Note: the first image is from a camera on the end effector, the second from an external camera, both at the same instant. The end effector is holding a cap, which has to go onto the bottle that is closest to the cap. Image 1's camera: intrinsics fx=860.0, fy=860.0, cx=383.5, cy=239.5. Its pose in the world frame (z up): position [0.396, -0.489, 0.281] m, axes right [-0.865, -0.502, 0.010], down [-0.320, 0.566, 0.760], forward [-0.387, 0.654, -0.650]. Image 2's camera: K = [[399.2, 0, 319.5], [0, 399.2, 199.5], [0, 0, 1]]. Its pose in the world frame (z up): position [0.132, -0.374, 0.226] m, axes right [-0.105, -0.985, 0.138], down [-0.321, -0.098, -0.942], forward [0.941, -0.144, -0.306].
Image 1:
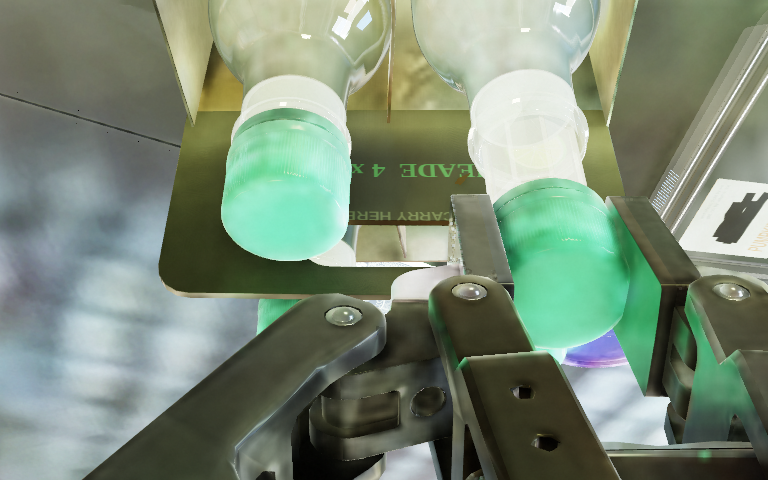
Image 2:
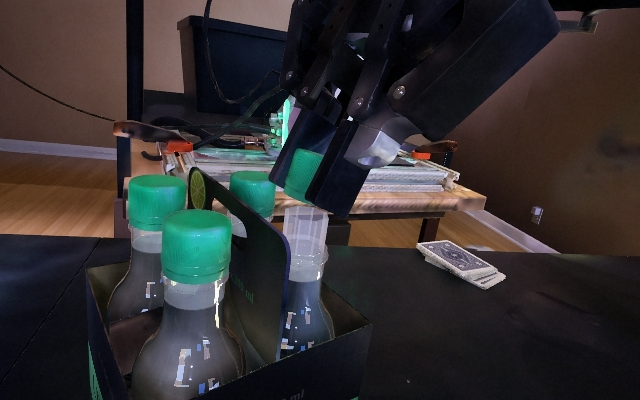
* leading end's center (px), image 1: (545, 231)
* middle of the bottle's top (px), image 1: (539, 207)
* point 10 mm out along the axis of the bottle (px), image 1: (545, 245)
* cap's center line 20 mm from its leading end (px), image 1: (561, 298)
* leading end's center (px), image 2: (309, 199)
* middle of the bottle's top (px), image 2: (306, 213)
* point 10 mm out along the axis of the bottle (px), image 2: (309, 193)
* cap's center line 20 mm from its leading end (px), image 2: (322, 157)
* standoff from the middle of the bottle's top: 0.69 cm
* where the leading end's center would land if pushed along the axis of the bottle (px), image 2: (307, 213)
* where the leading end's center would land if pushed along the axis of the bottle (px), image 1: (540, 205)
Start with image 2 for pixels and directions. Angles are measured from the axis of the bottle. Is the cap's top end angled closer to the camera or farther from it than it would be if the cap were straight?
It's angled farther from the camera.
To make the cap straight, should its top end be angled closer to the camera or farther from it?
It should be angled closer to the camera.
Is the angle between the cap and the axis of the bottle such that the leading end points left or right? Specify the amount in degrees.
left, 10°
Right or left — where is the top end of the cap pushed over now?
It is pushed over to the right.
